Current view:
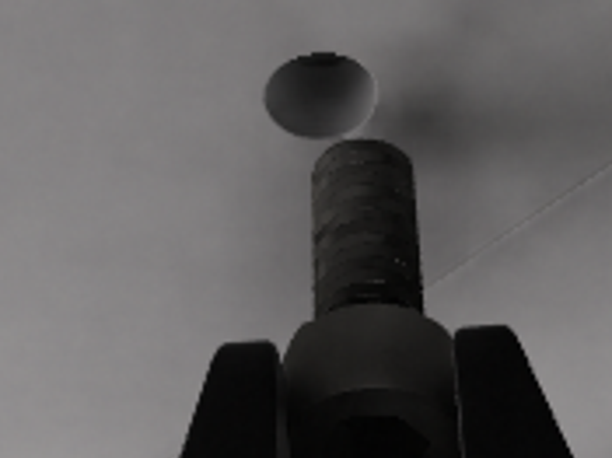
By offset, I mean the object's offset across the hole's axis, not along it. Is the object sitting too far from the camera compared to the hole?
Yes

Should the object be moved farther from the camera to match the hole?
No

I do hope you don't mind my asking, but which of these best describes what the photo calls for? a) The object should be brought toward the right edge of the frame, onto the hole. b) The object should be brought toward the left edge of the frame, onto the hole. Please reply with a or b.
b
